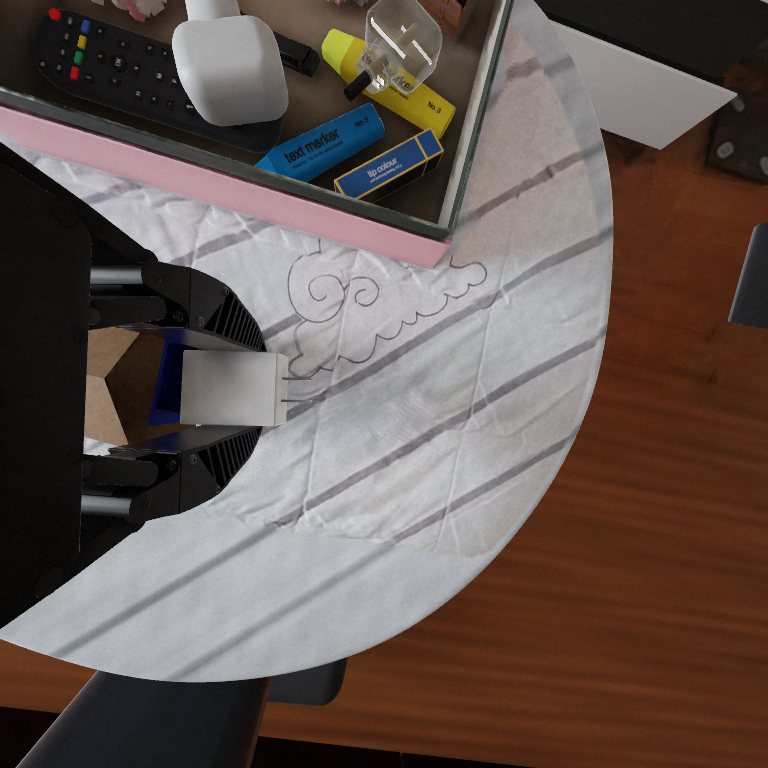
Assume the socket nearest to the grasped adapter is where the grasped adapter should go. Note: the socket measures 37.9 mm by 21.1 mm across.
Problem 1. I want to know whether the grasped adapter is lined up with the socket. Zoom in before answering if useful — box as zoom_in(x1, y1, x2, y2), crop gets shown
zoom_in(110, 280, 330, 500)
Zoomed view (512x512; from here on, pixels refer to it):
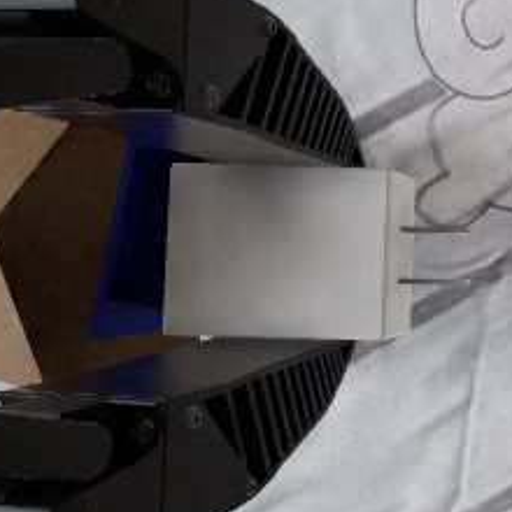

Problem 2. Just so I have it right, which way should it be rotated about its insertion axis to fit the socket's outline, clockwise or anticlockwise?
Anticlockwise

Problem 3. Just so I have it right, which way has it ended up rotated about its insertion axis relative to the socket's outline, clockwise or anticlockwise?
Clockwise

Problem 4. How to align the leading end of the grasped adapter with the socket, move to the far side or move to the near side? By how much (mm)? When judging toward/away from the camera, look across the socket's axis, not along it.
near side, 0.6 mm

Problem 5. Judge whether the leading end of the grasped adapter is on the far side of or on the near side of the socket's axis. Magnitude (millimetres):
far side, 0.6 mm

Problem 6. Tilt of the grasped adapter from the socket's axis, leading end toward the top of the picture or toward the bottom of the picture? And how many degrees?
down, 12°

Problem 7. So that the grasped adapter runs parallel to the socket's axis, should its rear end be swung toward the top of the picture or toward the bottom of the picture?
down

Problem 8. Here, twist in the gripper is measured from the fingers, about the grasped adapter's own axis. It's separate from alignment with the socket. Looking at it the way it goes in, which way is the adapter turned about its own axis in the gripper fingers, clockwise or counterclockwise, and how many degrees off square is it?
2° clockwise

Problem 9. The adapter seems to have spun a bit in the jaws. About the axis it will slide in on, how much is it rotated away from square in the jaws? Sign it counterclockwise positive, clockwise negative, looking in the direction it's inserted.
-2°

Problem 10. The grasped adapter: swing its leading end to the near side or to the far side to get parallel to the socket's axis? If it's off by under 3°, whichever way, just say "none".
far side
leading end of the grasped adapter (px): (190, 250)
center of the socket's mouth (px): (156, 233)
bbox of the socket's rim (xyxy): [100, 145, 205, 320]
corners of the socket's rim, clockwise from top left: (136, 145), (205, 156), (173, 311), (100, 320)
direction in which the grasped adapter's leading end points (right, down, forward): [-1.00, -0.02, -0.02]
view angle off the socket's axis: 51°
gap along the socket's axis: 8.8 mm
